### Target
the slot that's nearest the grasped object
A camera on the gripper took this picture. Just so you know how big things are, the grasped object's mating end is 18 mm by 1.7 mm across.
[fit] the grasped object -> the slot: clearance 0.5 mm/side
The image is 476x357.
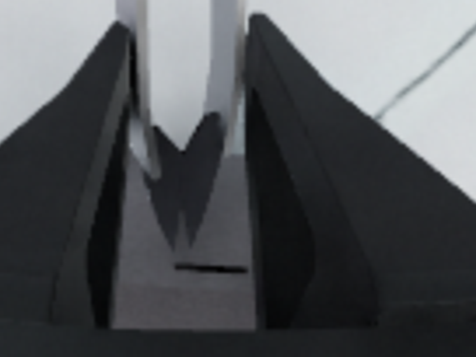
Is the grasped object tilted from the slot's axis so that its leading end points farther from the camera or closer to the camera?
farther
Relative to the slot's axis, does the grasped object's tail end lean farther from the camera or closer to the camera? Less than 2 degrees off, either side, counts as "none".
closer
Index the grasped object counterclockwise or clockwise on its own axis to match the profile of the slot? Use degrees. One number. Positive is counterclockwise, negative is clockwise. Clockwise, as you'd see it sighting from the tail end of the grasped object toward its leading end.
-27
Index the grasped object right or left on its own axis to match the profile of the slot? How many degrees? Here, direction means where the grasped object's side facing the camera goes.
left, 27 degrees
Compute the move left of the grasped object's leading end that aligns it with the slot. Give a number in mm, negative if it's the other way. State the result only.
-7
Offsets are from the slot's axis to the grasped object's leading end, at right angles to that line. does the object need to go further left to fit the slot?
no
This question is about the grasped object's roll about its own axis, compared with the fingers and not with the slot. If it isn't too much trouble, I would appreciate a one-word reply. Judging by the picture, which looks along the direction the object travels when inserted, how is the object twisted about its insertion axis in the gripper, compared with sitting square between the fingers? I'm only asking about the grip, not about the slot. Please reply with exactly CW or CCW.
CCW
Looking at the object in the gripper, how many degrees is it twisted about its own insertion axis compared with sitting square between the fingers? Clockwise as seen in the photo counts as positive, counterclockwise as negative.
-21°
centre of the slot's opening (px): [210, 268]
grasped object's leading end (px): [181, 251]
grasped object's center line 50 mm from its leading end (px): [183, 80]
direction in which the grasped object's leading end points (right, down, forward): [0.00, 0.80, 0.59]
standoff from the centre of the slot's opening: 6 mm
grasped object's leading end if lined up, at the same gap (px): [211, 252]
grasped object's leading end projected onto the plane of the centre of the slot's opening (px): [181, 268]
